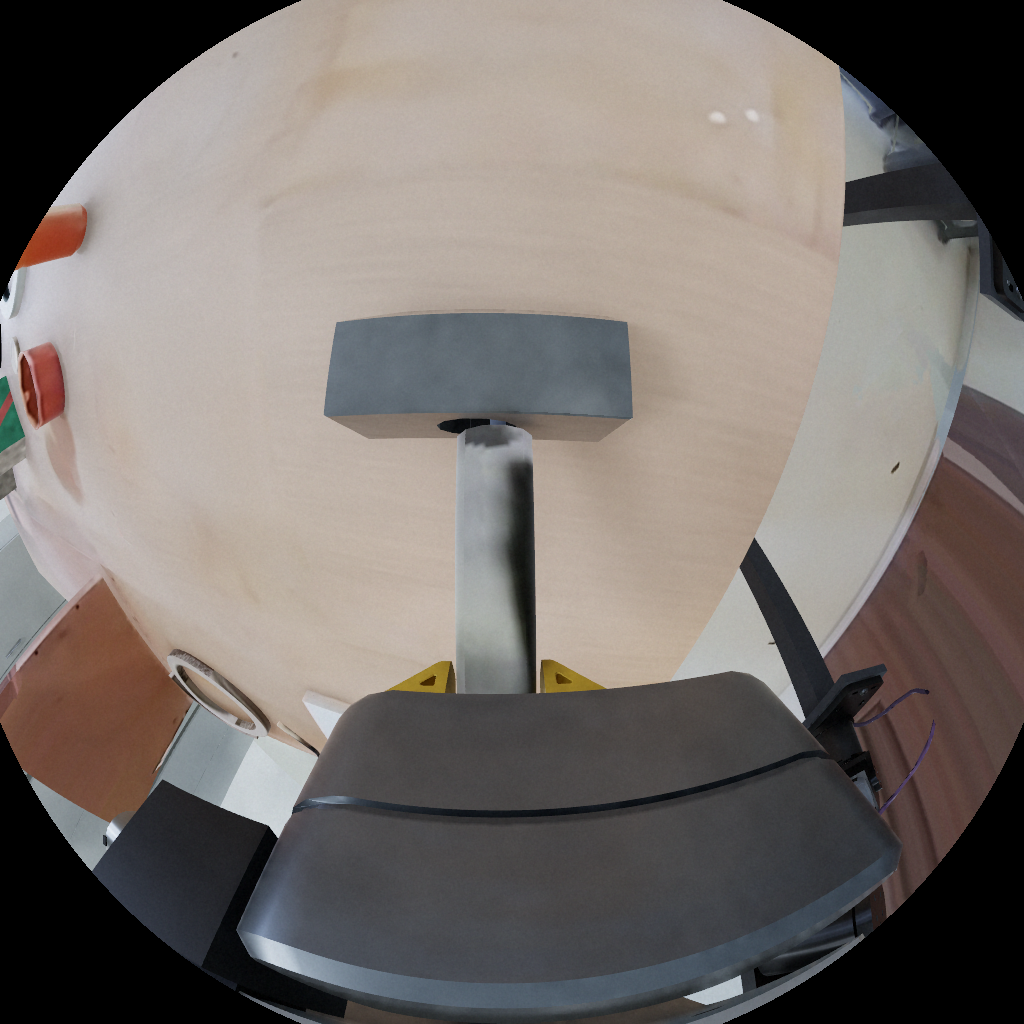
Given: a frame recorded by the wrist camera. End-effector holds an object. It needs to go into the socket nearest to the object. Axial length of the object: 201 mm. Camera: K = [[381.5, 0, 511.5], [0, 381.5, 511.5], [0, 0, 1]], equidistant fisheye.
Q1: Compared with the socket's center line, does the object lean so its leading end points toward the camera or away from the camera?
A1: Away

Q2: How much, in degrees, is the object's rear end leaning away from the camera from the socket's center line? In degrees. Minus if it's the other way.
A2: -11

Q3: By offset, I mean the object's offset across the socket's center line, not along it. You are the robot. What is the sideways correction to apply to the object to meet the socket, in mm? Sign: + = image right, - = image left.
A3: -6.5 mm

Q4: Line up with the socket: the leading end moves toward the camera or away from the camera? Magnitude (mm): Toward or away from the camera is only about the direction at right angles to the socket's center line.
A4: 0.7 mm away
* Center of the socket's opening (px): [477, 427]
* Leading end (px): [494, 438]
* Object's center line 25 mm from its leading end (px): [493, 507]
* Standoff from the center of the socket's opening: 4.1 mm
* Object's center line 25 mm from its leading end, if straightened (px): [493, 508]
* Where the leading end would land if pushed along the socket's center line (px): [495, 427]
